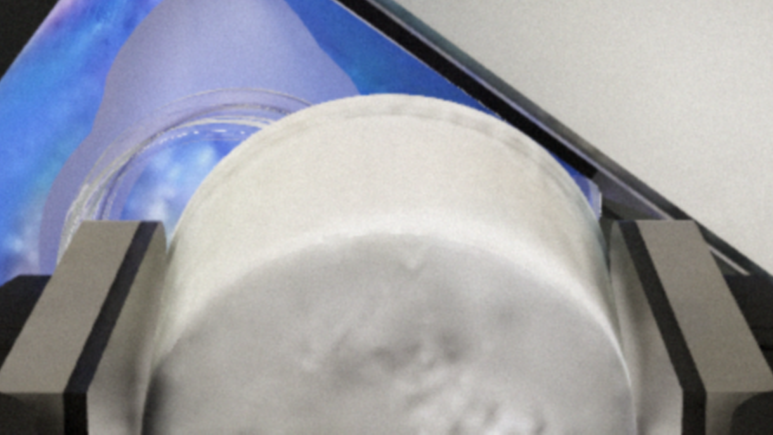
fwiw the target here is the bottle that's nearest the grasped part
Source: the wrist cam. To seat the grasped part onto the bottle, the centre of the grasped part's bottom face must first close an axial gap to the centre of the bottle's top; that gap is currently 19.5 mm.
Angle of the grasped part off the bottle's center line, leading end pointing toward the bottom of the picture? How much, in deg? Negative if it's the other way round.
-24

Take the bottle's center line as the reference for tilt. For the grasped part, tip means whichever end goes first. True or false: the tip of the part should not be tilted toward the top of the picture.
True

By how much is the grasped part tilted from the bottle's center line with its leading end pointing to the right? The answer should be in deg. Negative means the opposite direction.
-1

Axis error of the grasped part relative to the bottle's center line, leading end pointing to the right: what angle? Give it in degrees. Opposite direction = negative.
-1

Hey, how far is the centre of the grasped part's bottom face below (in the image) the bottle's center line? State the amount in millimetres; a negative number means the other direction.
-0.4

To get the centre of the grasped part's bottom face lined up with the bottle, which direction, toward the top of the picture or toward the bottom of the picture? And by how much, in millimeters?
Down, 0.4 mm

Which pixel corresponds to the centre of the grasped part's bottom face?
(387, 300)

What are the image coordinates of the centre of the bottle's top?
(220, 284)

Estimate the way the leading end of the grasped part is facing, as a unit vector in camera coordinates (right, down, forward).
[-0.01, -0.31, 0.95]

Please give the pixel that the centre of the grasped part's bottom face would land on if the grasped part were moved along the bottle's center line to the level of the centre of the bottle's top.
(387, 280)
